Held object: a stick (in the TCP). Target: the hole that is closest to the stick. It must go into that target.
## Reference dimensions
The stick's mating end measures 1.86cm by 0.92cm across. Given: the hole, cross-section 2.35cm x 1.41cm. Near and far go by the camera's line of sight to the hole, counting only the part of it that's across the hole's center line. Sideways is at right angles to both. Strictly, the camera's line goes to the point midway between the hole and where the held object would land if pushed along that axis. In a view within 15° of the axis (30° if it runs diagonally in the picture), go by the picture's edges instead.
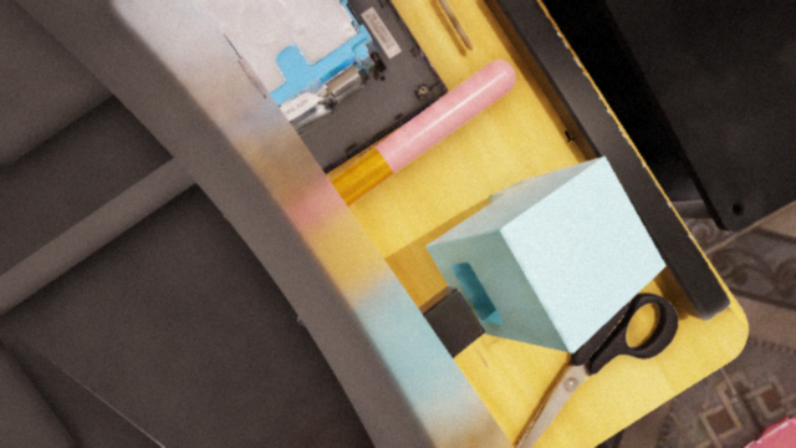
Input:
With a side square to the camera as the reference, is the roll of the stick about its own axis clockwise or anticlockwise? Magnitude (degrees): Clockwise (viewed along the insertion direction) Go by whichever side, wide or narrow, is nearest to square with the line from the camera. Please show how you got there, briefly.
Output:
Across its leading end, its midline runs from (452, 286) to (481, 329)
Square to the camera, that would run from (450, 286) to (484, 329)
So it's rolled about 20° clockwise
Answer: 20 degrees clockwise

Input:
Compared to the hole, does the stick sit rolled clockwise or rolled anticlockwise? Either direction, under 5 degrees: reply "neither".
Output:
neither

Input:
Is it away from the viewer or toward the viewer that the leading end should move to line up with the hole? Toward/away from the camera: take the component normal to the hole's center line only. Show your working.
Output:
Leading end at (467, 307), hole at (475, 293)
Gap along the axis ≈ 3.8 mm
Pushed straight in, it lands at (475, 301)
Its miss has a component of 5.4 px away from the viewer
Scale that way ≈ 1.19 px/mm
Offset = 5.4 / 1.19 = 4.5 mm
Answer: Toward

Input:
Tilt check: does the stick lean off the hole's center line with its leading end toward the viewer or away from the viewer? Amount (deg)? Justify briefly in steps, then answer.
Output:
If it were straight, the stick would be seen about 68° from end-on
It's seen about 78° from end-on
Its tail end leans 78 - 68 = 10° away from the viewer, so its leading end points toward the viewer
Answer: 10 degrees toward
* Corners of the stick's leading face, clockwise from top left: (448, 284), (457, 287), (486, 332), (476, 326)
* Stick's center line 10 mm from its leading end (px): (444, 325)
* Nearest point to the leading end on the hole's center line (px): (467, 299)
